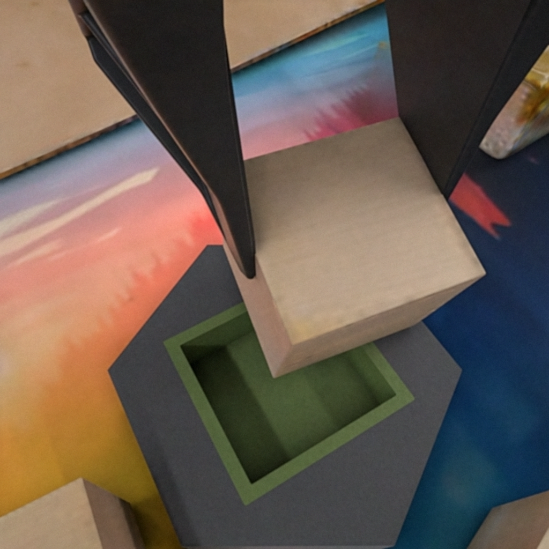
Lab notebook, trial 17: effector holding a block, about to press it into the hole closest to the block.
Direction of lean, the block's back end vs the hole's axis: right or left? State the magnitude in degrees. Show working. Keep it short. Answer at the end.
Lower end at (317, 284)
50 mm back along its center line: (345, 230)
If it were straight, that would be at (331, 203)
The difference has a component of 17.0 px right
At about 3.26 px/mm, that's 17.0 / 3.26 = 5.2 mm
Its back end leans asin(5.2 / 50) = 6° that way, so its lower end points left
Answer: Right, 6 degrees
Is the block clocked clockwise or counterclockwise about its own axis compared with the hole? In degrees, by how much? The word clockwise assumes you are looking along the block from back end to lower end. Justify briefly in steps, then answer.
Across its lower end, its midline runs from (291, 223) to (346, 350)
Matched to the hole, that would run from (282, 227) to (355, 346)
So it's rolled about 9° clockwise
Answer: Clockwise, 9 degrees
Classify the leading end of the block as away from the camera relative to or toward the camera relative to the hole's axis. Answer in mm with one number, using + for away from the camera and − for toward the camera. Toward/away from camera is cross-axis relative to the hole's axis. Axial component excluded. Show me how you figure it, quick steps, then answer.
Lower end at (317, 284), hole at (285, 369)
Gap along the axis ≈ 7.7 mm
Pushed straight in, it lands at (316, 294)
Its miss has a component of 78.7 px away from the camera
Scale that way ≈ 2.29 px/mm
Offset = 78.7 / 2.29 = 34.4 mm
Answer: 34.4
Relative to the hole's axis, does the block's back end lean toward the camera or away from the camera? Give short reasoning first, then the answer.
Lower end at (317, 284)
50 mm back along its center line: (345, 230)
If it were straight, that would be at (331, 203)
The difference has a component of 23.2 px toward the camera
At about 2.53 px/mm, that's 23.2 / 2.53 = 9.2 mm
Its back end leans asin(9.2 / 50) = 11° that way, so its lower end points away from the camera
Answer: Toward
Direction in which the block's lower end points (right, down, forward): [-0.09, 0.35, 0.93]
